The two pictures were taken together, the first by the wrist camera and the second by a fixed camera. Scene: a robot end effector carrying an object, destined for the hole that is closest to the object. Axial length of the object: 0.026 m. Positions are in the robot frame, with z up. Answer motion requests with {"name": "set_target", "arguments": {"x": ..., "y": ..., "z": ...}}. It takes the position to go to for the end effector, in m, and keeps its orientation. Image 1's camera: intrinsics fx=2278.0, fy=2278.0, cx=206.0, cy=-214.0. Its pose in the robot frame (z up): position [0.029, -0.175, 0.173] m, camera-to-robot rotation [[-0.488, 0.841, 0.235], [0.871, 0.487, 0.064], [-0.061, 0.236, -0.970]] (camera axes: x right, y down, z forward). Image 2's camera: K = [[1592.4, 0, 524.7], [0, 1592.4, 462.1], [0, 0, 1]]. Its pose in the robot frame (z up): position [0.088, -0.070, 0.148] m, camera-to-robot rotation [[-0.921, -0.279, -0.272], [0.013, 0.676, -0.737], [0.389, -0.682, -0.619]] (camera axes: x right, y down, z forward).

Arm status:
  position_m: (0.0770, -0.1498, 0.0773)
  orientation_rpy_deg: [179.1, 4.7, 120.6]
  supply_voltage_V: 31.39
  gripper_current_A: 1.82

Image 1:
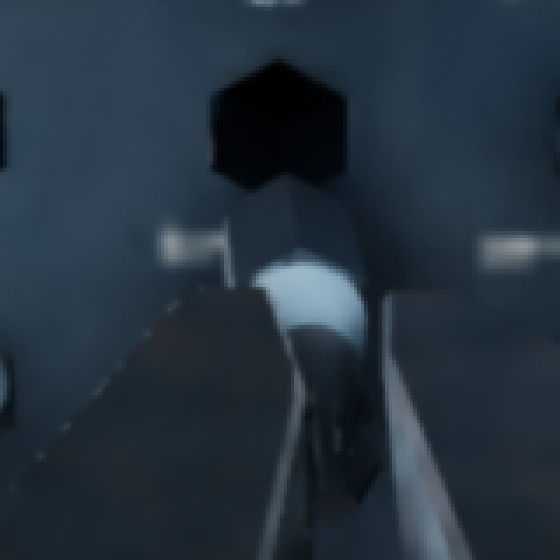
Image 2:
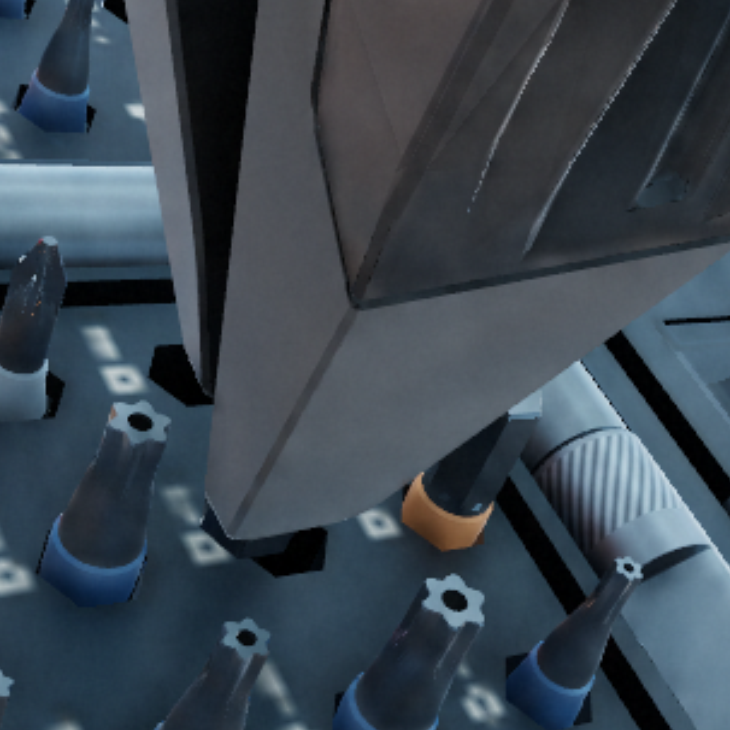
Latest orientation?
[179.1, 4.7, 120.6]

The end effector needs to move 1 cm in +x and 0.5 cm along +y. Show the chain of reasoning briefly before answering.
Now at (0.0770, -0.1498, 0.0773)
Move by (0.0100, 0.0050, 0.0000)
x: 0.0770 + 0.0100 = 0.0870
y: -0.1498 + 0.0050 = -0.1448
z: 0.0773 + 0.0000 = 0.0773
Answer: {"name": "set_target", "arguments": {"x": 0.0870, "y": -0.1448, "z": 0.0773}}

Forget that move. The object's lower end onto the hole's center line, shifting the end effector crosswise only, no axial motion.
{"name": "set_target", "arguments": {"x": 0.0734, "y": -0.1523, "z": 0.0773}}
